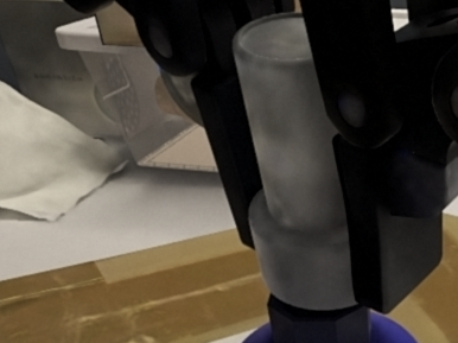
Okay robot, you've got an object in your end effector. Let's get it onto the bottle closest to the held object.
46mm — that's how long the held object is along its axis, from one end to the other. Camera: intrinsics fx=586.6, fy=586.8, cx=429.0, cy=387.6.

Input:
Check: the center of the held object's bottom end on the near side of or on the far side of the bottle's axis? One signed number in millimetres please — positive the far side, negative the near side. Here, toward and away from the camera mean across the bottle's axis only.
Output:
-0.9

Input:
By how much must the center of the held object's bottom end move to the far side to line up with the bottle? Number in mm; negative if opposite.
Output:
0.9

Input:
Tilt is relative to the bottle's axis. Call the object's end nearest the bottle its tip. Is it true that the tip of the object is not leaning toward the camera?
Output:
Yes

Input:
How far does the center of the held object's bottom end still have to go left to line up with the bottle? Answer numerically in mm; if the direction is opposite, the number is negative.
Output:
2.9

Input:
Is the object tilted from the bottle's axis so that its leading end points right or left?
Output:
right

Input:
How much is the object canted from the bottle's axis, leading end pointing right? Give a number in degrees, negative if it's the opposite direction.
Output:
3

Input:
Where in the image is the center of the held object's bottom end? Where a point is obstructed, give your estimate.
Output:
(329, 264)

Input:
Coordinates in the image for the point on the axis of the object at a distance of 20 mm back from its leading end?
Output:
(316, 181)

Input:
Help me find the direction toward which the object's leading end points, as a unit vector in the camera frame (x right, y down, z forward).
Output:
[-0.01, 0.61, 0.79]

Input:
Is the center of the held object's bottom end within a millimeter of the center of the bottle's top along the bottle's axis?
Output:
no

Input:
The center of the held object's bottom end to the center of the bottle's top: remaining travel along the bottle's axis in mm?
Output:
7.6 mm

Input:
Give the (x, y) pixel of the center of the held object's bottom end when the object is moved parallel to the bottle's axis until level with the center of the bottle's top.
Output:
(332, 294)
